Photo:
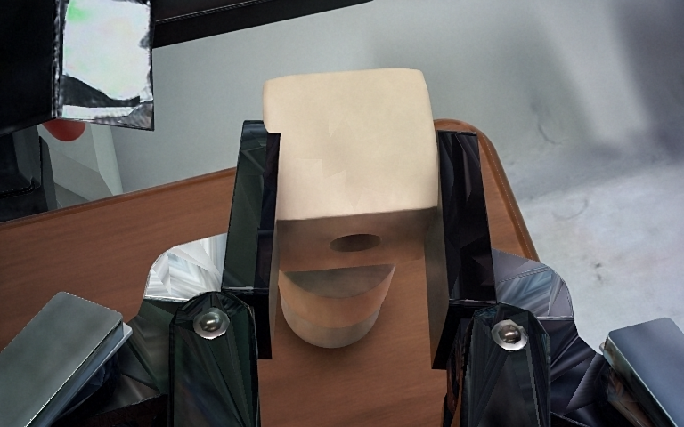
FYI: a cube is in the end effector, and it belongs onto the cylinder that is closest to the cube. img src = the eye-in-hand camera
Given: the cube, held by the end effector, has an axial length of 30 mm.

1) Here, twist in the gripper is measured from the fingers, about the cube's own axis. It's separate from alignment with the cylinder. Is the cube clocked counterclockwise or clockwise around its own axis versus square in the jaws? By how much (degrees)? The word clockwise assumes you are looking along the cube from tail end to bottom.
Counterclockwise, 8°
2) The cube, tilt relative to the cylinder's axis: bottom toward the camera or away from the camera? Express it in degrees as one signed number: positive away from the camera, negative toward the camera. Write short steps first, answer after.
If it were straight, the cube would be seen about 23° from end-on
It's seen about 22° from end-on
Its tail end leans 23 - 22 = 1° toward the camera, so its bottom points away from the camera
=> 1
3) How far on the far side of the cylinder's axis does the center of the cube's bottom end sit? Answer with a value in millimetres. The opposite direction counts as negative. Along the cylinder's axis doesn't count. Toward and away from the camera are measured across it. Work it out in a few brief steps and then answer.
Bottom at (345, 204), cylinder at (336, 233)
Gap along the axis ≈ 10.7 mm
Pushed straight on, it lands at (343, 223)
Its miss has a component of 11.2 px away from the camera
Scale that way ≈ 4.24 px/mm
Offset = 11.2 / 4.24 = 2.6 mm
=> 2.6
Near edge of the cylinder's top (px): (331, 298)
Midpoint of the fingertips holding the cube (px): (357, 159)
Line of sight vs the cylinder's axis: 21°
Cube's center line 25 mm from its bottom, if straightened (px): (349, 150)
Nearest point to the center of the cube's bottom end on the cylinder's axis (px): (337, 215)
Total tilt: 1°
